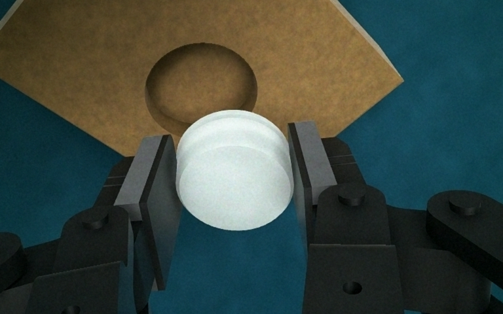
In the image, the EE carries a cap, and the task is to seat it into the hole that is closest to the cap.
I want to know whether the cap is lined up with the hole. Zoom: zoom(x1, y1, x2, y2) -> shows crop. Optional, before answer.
zoom(30, 0, 340, 310)
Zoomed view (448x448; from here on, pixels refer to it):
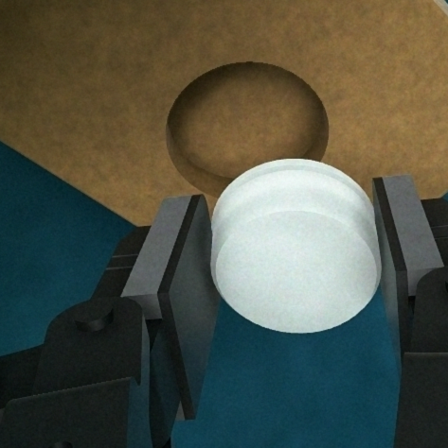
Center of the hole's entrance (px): (248, 136)
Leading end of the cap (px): (294, 226)
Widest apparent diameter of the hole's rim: 164 px
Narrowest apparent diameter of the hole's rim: 139 px
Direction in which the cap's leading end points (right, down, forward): [-0.03, -0.57, 0.82]
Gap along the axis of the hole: 31.6 mm
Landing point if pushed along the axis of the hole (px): (279, 139)

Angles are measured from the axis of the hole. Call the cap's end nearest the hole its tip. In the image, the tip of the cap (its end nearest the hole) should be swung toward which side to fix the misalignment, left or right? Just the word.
left

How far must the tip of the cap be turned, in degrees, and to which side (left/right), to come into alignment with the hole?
5 degrees, left

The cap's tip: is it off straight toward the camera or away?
Away, by 4°.

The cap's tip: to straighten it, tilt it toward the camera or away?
Toward, by 4°.

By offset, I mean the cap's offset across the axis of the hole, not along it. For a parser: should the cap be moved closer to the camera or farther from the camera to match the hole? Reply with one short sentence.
It should be moved closer to the camera.

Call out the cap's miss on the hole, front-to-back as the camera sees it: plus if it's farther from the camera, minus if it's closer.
+1.8 mm
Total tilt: 7 degrees
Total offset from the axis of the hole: 6.9 mm
